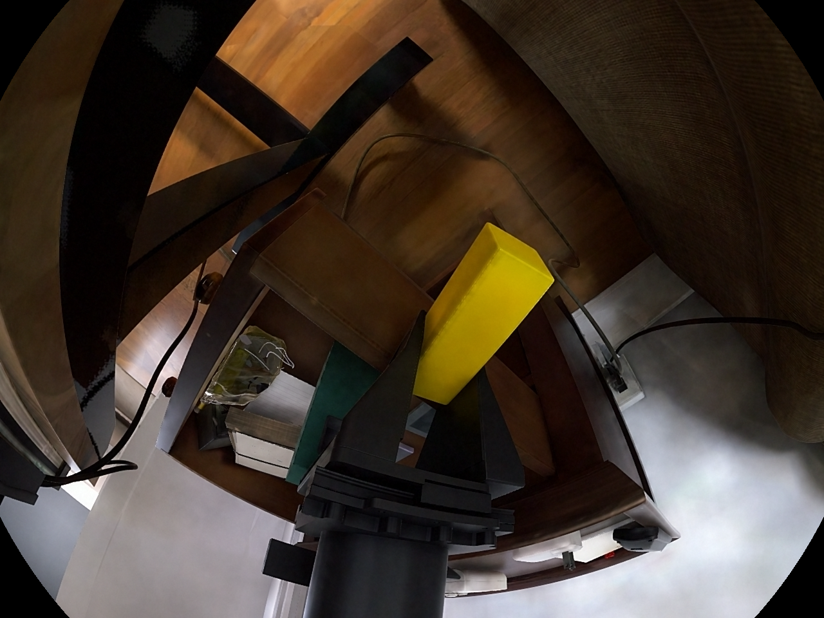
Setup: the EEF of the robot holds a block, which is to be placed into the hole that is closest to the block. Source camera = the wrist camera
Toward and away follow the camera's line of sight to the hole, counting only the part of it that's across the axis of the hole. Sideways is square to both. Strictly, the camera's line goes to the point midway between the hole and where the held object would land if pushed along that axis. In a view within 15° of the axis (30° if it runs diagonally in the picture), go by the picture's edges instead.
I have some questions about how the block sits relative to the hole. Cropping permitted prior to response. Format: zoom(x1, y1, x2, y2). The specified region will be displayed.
zoom(290, 220, 620, 550)
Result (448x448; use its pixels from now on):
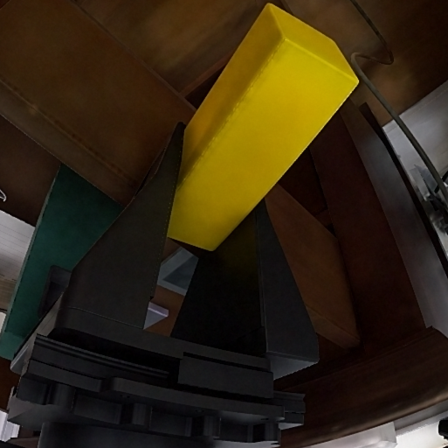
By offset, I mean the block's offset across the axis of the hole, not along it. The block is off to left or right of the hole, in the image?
Right
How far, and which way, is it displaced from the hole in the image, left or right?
13.2 mm right
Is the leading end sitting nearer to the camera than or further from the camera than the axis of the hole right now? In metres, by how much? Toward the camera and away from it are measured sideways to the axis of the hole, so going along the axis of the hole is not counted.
Further, 0.0135 m
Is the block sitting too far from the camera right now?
Yes
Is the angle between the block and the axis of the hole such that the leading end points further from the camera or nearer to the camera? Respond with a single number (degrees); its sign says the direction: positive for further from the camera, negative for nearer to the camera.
1
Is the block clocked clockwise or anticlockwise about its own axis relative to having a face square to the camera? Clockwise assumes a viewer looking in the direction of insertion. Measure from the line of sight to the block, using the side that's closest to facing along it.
Anticlockwise
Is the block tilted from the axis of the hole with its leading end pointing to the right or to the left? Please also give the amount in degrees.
0 degrees
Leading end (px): (182, 214)
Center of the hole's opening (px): (74, 301)
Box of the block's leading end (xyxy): [146, 176, 214, 253]
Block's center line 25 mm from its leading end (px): (216, 171)
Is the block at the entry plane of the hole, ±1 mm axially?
No
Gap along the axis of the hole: 0.0739 m
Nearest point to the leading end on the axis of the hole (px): (138, 212)
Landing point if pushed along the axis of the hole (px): (110, 299)
